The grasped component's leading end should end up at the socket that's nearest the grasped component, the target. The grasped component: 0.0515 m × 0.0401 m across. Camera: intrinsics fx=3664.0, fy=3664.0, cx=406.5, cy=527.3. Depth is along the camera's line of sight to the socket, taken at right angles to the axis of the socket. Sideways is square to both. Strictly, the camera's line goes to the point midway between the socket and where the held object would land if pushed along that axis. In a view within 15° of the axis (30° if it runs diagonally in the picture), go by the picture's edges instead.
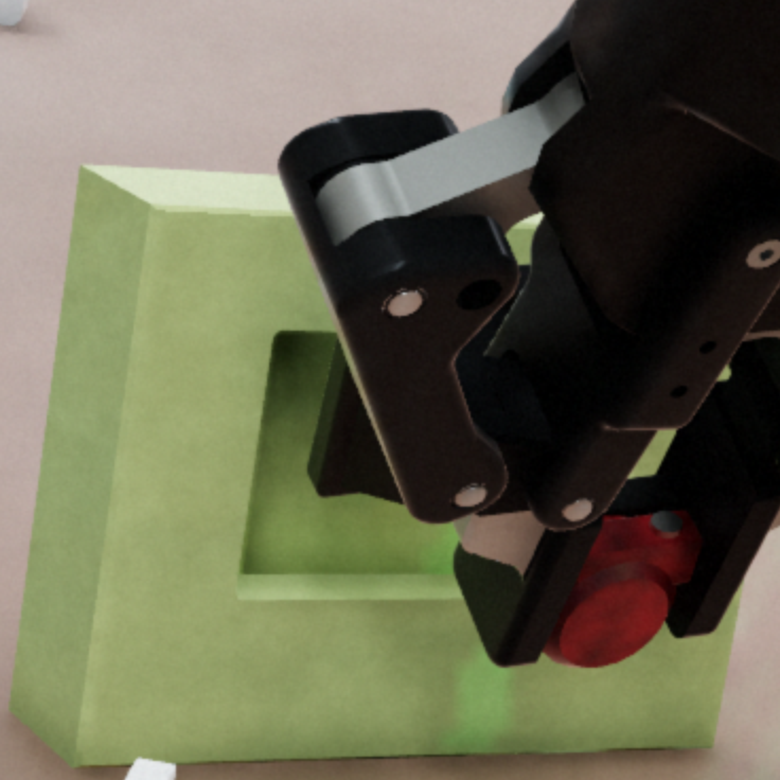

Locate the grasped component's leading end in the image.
(474, 359)
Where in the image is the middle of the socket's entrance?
(408, 468)
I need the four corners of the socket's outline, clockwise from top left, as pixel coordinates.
(274, 329), (577, 339), (533, 598), (234, 600)
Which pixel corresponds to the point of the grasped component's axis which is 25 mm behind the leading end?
(535, 466)
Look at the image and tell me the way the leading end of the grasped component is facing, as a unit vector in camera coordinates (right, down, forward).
[-0.36, -0.68, 0.63]
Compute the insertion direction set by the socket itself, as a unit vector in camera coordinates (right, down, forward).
[-0.47, -0.30, 0.83]
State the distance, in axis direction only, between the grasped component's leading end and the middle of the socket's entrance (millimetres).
13.3
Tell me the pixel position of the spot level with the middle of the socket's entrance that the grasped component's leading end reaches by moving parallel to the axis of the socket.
(434, 337)
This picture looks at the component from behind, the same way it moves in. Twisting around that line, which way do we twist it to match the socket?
Clockwise.
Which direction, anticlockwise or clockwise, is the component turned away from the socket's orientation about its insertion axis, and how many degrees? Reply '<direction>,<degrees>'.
anticlockwise,10
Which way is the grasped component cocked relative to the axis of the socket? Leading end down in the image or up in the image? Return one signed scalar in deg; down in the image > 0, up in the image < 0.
-23
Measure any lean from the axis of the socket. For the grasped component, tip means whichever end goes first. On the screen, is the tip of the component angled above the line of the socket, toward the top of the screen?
Yes
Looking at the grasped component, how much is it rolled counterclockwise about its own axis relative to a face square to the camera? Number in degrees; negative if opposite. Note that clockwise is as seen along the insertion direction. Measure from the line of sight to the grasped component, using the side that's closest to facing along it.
-33
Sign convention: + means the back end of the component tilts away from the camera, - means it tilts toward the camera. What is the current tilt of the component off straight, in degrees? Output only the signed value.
+11
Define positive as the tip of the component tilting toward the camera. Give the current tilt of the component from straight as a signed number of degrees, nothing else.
11
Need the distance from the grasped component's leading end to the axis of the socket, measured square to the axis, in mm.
21.9
